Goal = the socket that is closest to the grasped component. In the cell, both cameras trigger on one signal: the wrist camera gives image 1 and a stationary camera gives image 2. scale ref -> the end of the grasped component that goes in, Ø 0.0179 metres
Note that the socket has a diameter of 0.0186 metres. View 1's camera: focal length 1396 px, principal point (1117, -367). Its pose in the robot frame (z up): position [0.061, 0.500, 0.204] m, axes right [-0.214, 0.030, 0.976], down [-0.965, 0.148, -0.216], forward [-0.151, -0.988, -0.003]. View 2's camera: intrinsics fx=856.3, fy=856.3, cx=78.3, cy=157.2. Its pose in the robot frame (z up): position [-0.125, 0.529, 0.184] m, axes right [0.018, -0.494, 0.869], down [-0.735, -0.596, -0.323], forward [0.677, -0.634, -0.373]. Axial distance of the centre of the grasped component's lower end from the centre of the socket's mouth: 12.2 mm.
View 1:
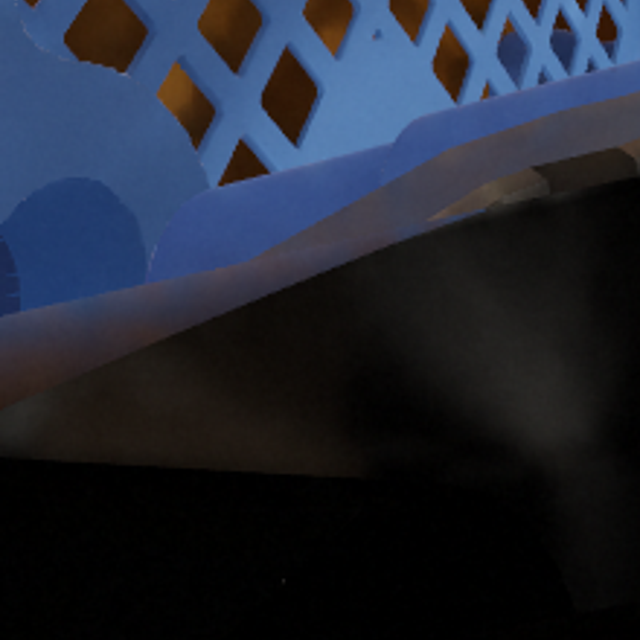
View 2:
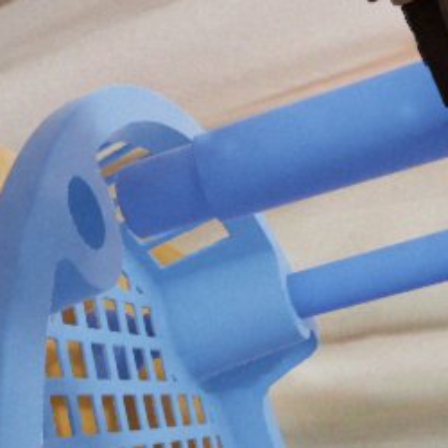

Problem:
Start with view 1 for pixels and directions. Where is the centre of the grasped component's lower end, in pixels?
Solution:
(206, 301)
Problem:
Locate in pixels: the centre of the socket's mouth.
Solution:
(67, 292)
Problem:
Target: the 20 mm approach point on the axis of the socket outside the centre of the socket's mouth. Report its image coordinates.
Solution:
(293, 242)
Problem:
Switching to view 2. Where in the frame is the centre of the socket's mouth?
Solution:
(86, 212)
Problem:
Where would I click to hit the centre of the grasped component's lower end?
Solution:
(128, 204)
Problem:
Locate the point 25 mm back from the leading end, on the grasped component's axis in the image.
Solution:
(229, 172)
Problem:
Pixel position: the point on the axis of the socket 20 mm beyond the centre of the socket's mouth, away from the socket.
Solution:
(160, 187)
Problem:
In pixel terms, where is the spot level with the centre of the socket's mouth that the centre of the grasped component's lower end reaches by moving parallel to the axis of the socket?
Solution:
(84, 219)
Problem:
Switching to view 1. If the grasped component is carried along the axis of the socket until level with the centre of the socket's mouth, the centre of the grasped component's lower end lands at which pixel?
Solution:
(68, 331)
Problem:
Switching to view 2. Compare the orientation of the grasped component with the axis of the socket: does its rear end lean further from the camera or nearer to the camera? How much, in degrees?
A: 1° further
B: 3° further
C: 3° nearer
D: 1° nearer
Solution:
B
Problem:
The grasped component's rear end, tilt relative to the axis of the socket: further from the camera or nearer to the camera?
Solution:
further
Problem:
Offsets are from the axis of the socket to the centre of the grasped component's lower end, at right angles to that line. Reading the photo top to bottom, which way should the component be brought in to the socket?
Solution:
Toward the top
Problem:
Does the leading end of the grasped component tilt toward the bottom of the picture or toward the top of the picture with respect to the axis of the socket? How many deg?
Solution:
up, 1°
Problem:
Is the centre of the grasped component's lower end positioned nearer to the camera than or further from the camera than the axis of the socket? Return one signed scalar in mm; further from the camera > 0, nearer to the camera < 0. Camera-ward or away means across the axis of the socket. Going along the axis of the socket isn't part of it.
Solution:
-2.9
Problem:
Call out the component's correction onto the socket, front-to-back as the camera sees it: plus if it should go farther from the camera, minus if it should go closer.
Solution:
+2.9 mm
